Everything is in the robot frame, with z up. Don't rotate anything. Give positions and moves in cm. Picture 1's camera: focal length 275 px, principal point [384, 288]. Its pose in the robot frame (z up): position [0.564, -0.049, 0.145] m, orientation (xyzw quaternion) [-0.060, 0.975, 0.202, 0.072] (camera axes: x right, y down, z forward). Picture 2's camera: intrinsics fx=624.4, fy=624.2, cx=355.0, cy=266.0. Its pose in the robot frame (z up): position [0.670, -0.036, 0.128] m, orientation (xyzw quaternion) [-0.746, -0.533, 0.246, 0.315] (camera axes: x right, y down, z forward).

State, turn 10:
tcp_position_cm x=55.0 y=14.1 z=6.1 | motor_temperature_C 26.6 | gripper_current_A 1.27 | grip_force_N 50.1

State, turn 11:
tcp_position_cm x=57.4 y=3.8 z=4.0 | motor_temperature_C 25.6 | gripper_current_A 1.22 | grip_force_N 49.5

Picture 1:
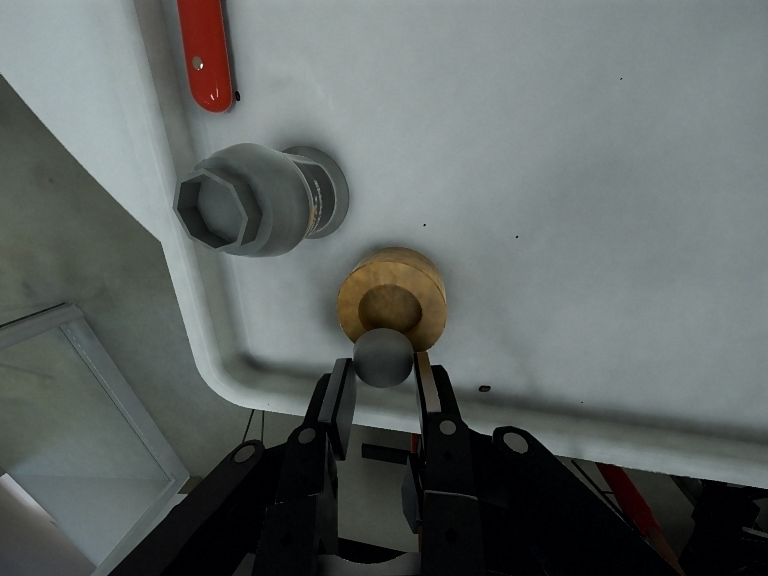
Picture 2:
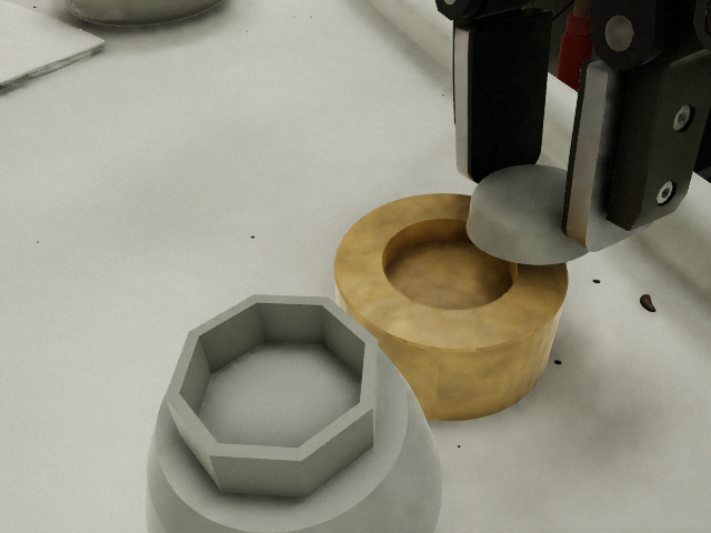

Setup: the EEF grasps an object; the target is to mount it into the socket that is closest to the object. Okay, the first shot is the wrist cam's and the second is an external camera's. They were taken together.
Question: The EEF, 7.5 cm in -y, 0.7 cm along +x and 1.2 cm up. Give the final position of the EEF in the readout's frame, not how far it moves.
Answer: x=58.1 y=-3.7 z=5.2
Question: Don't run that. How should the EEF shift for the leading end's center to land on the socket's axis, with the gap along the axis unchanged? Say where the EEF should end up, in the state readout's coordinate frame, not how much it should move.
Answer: x=57.3 y=1.8 z=4.0
